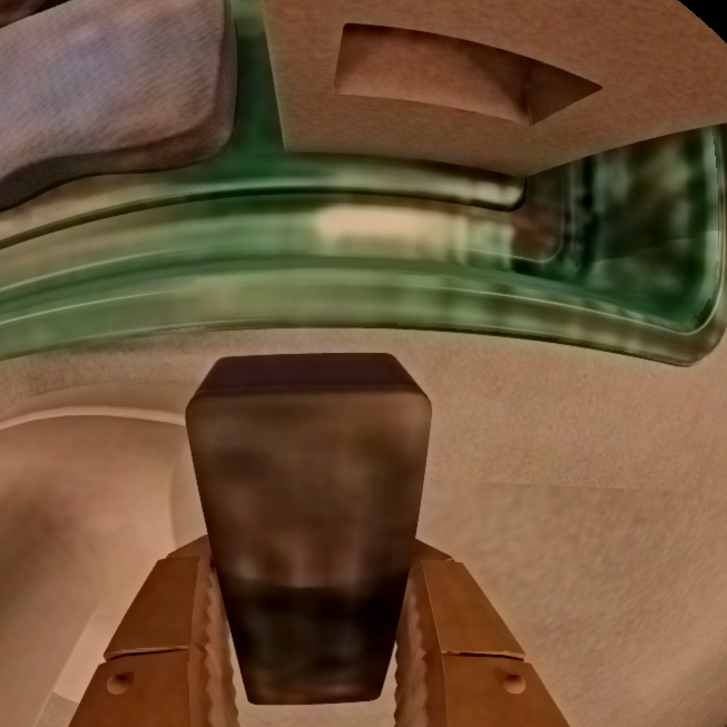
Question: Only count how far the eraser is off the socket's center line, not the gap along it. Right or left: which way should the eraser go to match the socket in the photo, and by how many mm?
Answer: Right, 32.6 mm
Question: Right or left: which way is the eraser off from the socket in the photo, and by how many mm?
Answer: Left, 32.6 mm
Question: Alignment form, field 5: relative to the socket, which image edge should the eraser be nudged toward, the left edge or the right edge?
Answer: Right edge
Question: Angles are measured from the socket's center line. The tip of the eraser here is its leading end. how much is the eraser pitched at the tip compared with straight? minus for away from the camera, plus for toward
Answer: +5°
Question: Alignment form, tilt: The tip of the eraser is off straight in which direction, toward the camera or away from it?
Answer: The tip is off straight by 5° toward the camera.
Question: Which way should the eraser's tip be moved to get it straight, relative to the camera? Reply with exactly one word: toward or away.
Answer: away
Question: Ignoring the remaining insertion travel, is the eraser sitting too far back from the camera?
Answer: Yes.
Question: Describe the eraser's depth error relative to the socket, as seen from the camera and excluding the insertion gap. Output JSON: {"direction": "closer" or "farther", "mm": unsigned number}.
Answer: {"direction": "farther", "mm": 2.8}
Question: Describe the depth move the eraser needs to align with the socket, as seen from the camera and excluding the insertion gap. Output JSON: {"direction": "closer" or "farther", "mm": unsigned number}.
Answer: {"direction": "closer", "mm": 2.8}
